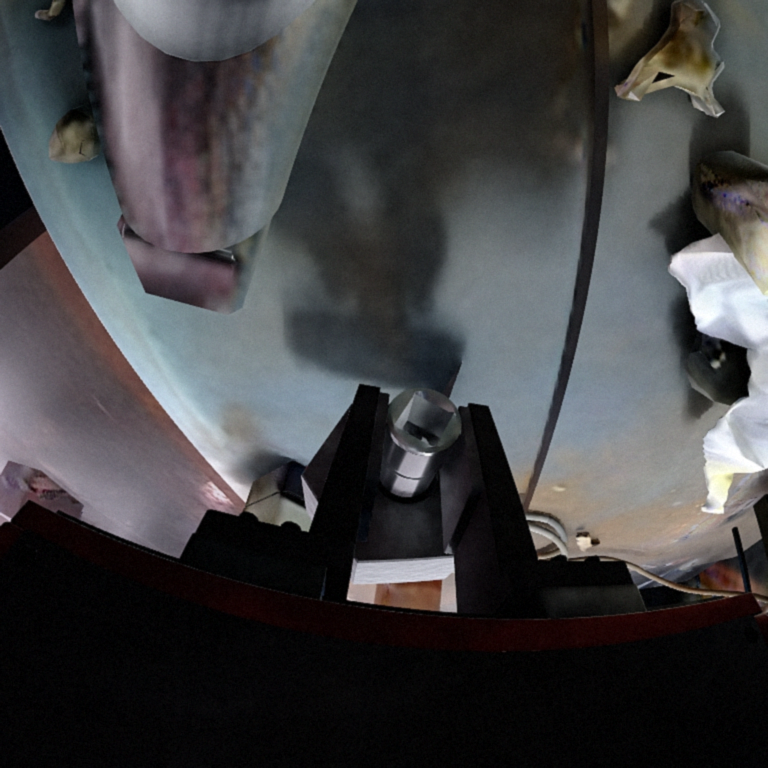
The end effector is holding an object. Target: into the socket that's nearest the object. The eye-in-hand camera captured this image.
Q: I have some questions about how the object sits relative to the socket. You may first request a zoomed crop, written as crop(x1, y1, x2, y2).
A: crop(340, 380, 490, 530)
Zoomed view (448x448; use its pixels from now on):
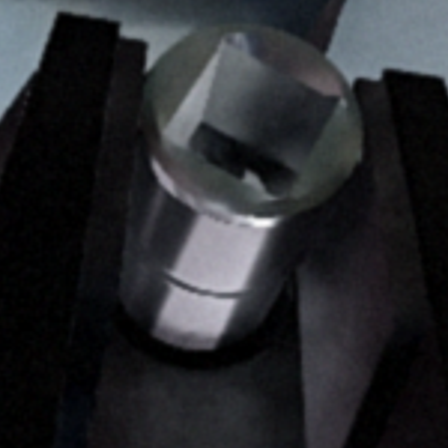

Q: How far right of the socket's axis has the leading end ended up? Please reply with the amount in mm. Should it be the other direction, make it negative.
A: -0.3

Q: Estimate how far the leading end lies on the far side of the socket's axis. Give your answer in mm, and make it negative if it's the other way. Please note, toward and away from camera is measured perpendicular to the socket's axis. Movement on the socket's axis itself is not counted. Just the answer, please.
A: 0.1

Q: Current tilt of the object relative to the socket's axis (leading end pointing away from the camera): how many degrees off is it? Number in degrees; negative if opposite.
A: 5

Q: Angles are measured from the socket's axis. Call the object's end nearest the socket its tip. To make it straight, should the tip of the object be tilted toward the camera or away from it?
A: The tip should be tilted 5° toward the camera.
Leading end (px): x=195, y=275
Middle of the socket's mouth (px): x=196, y=280
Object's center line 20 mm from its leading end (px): x=222, y=201
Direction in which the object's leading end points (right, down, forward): [-0.10, 0.59, 0.80]

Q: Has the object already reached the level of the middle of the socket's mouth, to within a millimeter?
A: Yes
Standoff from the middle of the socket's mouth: 0.9 mm
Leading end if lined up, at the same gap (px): x=197, y=277
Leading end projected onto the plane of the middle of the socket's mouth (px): x=194, y=279
